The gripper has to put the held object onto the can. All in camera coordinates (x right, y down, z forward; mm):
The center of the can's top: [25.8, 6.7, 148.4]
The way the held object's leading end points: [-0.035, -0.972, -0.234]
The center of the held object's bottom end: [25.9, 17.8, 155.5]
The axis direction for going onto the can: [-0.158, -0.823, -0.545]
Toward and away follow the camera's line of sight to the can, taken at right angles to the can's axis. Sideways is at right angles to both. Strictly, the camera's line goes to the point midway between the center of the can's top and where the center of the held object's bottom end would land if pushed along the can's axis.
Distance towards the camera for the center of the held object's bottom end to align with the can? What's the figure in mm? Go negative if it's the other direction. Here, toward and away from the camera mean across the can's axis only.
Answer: -0.3

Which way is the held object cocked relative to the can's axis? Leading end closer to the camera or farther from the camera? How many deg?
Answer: 20.6° farther

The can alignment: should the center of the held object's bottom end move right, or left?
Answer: Right

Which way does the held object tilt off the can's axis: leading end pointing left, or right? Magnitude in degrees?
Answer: 4.8° right
